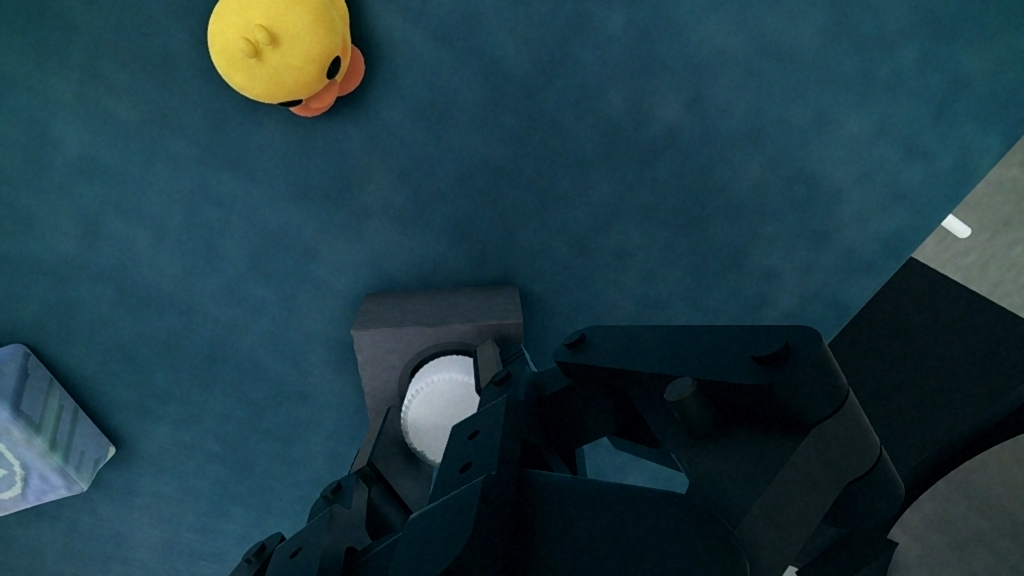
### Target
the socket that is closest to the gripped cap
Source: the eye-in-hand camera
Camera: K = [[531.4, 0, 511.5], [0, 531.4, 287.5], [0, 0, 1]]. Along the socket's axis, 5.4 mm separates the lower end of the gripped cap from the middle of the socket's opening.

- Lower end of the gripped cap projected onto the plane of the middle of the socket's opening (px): (455, 390)
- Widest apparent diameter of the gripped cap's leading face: 96 px
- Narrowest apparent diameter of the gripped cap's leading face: 91 px
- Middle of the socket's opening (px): (455, 389)

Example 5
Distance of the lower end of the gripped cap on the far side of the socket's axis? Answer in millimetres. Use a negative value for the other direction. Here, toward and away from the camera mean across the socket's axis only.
0.4
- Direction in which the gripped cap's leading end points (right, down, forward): [-0.07, -0.15, 0.99]
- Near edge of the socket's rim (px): (457, 349)

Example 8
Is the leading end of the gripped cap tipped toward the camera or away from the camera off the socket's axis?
Away

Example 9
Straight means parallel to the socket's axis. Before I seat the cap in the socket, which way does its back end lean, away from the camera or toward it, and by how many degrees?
Toward the camera, by 18 degrees.
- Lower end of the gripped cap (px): (455, 401)
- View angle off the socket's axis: 38°
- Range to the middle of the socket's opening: 17.4 cm
